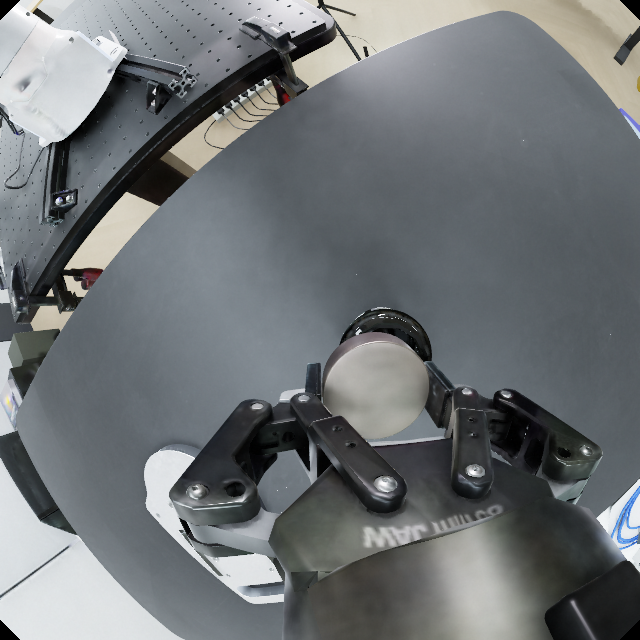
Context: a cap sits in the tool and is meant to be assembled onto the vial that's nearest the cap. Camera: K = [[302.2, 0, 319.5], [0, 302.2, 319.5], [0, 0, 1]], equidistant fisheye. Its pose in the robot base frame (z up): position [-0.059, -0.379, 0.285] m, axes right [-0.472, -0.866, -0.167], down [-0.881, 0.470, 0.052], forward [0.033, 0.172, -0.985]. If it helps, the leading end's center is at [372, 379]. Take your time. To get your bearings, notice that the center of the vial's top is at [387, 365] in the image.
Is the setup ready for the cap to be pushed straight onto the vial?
Not yet. Swing the cap's back end 10° left and 9° up in the image, pivoting on its leading end. Shift the cap 8.7 mm right and 6.2 mm up in the image. Then push it straight on.

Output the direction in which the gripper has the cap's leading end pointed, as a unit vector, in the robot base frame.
[0.22, 0.07, -0.97]

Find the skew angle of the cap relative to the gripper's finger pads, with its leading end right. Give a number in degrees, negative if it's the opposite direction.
0

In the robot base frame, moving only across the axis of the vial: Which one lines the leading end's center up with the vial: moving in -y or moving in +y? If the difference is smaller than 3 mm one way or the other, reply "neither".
-y

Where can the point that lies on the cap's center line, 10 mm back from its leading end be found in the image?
[375, 387]

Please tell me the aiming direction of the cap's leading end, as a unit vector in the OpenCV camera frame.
[-0.01, -0.21, 0.98]

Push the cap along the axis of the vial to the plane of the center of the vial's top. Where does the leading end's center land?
[372, 375]

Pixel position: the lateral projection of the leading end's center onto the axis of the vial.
[388, 369]
